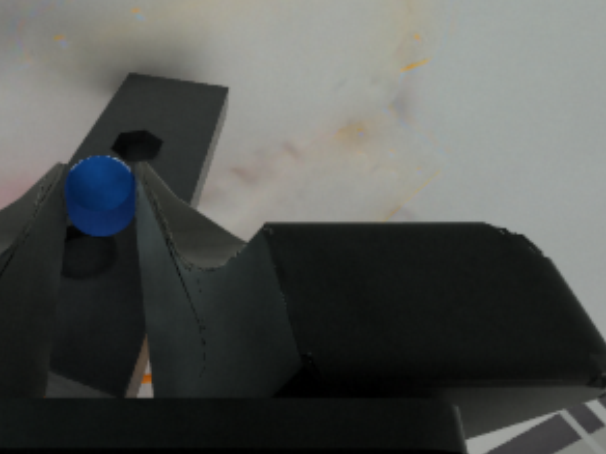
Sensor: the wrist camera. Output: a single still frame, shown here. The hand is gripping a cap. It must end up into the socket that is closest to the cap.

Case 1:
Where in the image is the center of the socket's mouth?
(82, 249)
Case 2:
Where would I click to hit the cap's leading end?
(101, 203)
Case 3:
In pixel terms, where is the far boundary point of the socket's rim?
(79, 223)
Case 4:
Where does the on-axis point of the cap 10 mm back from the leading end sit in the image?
(100, 186)
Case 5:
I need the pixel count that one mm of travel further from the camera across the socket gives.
2.4
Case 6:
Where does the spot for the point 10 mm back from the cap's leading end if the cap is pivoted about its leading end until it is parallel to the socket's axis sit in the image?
(99, 179)
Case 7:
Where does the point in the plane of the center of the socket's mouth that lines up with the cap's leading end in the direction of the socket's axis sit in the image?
(106, 255)
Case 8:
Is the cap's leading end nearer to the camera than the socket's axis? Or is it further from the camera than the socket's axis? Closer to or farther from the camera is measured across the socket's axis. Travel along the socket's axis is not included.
nearer
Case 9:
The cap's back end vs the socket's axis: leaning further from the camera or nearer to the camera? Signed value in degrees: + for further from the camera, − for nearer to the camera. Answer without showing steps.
-15
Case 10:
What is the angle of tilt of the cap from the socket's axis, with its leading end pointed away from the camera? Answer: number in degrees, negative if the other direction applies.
15
